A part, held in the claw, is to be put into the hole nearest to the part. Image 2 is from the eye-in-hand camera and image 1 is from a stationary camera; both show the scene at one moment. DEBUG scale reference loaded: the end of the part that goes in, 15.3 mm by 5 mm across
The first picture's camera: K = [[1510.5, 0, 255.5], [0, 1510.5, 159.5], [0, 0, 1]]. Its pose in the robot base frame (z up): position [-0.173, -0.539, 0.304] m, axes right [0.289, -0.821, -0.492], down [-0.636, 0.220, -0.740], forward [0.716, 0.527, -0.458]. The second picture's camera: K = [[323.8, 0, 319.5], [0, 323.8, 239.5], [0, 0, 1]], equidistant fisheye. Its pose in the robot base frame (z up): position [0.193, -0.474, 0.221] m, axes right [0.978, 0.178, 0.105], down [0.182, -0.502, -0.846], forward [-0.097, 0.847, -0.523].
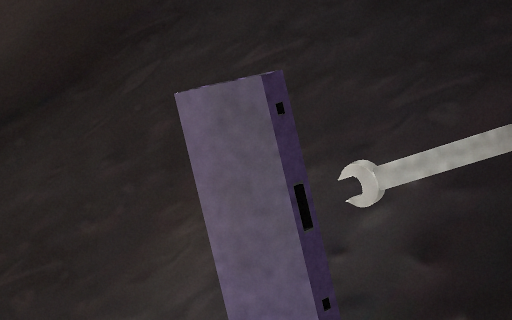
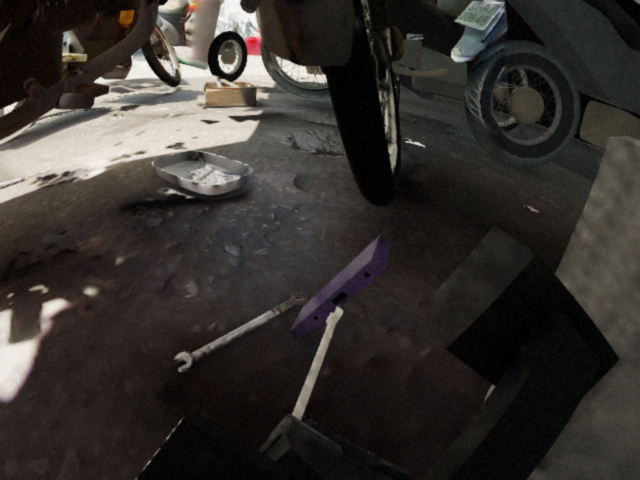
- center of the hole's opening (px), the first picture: x=303, y=206
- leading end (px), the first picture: x=344, y=189
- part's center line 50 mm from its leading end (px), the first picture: x=466, y=151
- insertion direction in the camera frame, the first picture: [-0.77, 0.13, 0.62]
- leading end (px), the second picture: x=336, y=310
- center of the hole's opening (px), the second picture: x=339, y=298
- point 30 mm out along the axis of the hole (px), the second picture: x=328, y=323
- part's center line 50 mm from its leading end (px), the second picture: x=320, y=354
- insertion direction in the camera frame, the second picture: [0.31, -0.47, 0.83]
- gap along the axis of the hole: 18.2 mm
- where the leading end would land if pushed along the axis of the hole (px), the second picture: x=342, y=296
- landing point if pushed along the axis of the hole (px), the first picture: x=301, y=195
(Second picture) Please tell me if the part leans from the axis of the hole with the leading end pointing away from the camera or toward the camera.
away
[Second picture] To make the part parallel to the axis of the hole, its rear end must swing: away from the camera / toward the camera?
away
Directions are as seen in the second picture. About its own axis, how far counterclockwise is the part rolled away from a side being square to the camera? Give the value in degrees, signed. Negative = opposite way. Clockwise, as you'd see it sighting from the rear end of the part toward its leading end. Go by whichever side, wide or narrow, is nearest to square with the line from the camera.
-20
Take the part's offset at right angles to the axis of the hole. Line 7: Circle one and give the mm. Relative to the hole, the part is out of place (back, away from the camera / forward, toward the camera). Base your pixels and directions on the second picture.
Forward, toward the camera, 3.6 mm
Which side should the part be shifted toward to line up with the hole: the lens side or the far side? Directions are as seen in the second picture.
the far side
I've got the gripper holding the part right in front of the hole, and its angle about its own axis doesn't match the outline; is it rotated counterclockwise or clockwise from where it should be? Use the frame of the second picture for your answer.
It's rotated 4° counterclockwise from where it should be.
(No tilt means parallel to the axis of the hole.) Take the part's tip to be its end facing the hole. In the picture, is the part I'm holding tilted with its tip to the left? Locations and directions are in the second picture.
Yes
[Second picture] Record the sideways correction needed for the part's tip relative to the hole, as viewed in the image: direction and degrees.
Right, 2°
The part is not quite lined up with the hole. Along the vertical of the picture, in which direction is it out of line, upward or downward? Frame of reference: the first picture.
Upward
